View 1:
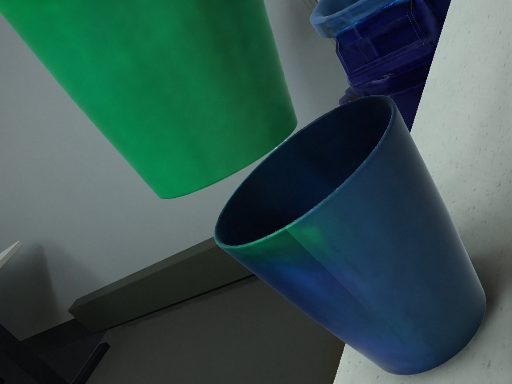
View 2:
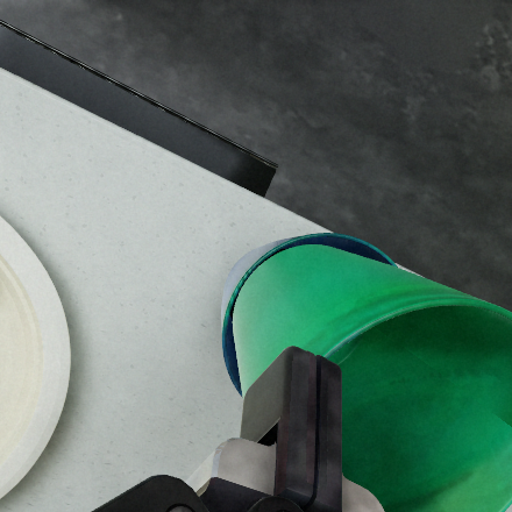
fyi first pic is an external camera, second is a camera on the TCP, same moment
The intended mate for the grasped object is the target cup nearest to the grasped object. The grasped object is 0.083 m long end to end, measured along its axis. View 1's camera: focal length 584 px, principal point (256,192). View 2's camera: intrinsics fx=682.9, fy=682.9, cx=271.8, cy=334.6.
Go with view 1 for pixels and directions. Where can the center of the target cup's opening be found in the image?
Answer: (298,167)
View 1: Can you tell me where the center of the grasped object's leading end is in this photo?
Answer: (227,157)
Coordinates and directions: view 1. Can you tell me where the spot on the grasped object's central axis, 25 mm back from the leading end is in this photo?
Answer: (190,89)
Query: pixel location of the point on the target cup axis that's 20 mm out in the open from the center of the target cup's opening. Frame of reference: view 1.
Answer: (263,124)
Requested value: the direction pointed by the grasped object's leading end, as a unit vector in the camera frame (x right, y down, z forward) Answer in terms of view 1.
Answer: [0.46, 0.85, 0.27]
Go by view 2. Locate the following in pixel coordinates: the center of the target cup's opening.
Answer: (323,335)
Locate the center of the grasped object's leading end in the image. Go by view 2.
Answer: (303,314)
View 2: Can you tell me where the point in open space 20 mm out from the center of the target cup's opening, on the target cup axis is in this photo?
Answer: (339,349)
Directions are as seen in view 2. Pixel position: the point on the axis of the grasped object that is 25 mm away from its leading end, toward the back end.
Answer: (330,346)
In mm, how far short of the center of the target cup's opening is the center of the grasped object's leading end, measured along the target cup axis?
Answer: 21.7 mm
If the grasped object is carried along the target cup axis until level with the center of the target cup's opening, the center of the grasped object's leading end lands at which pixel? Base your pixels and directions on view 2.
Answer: (288,302)
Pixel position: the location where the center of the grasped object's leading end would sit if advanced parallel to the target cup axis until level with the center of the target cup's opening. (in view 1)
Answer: (268,205)
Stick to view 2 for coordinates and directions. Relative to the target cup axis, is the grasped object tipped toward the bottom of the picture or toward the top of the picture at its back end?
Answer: down
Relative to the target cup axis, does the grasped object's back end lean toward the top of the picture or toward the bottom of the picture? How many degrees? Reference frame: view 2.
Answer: 11.3° down
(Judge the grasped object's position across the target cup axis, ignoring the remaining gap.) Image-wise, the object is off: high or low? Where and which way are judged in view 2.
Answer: High
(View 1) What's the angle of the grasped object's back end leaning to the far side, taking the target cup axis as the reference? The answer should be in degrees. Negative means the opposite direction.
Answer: 1.8
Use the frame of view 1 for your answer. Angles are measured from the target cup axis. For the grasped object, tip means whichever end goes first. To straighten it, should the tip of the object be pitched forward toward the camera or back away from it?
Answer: The tip should be pitched back away from the camera.
